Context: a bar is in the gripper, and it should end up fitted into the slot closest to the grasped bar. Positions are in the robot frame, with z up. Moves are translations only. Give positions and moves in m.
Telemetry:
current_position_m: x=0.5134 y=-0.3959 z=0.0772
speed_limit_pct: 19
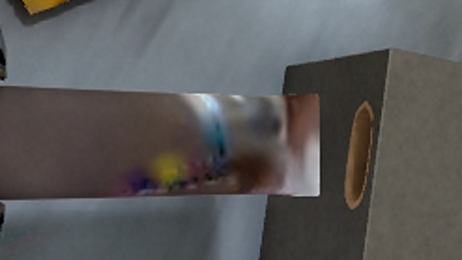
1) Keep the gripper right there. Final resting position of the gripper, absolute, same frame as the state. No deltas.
x=0.5134 y=-0.3959 z=0.0772
